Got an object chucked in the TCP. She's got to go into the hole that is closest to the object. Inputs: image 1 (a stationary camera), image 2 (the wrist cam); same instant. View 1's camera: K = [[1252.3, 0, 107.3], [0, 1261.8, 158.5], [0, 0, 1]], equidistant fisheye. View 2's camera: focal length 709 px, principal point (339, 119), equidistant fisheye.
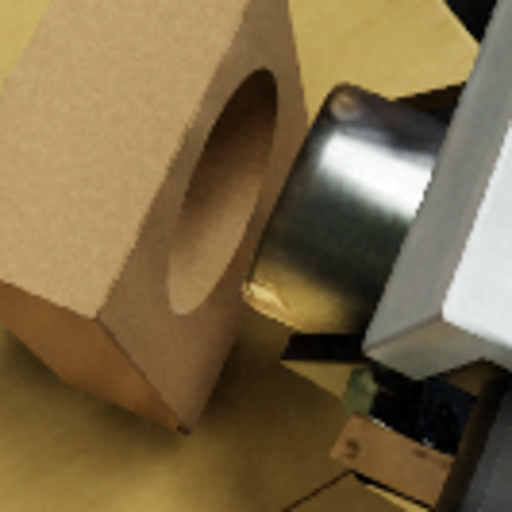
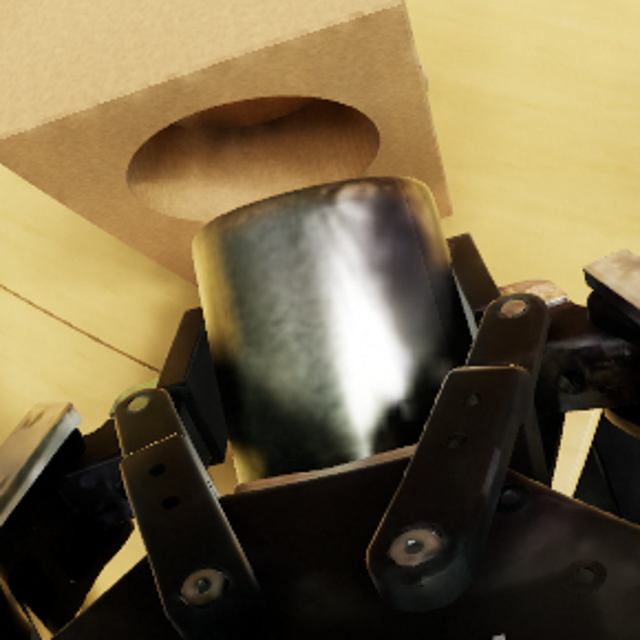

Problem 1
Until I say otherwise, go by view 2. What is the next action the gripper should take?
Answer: Swing the object's tail end 11° toward the camera, pivoting on its leading end. Move the object 10 mm left and 6 mm toward the camera. Then guide it straight in.
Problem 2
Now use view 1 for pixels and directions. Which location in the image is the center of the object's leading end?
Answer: (287, 188)
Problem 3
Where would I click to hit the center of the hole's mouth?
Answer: (226, 192)
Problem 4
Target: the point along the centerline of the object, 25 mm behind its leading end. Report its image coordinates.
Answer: (384, 232)
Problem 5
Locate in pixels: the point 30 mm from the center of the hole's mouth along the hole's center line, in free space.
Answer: (347, 237)
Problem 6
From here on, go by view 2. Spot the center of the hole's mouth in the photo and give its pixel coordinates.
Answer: (255, 168)
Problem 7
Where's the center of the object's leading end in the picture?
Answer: (310, 212)
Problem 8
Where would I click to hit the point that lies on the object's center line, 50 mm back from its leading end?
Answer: (361, 422)
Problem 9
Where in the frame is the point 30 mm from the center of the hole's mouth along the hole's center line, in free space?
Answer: (279, 291)
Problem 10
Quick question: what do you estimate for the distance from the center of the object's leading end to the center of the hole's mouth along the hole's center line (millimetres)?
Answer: 11 mm
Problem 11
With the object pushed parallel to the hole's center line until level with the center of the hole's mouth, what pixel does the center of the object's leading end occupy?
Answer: (300, 170)
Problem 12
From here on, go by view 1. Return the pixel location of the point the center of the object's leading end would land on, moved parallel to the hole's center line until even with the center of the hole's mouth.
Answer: (245, 172)
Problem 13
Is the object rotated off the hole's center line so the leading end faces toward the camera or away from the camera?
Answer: Toward
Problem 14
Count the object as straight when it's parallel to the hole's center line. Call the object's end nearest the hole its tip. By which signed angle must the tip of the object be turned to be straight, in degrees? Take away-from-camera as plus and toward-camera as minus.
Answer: +10°
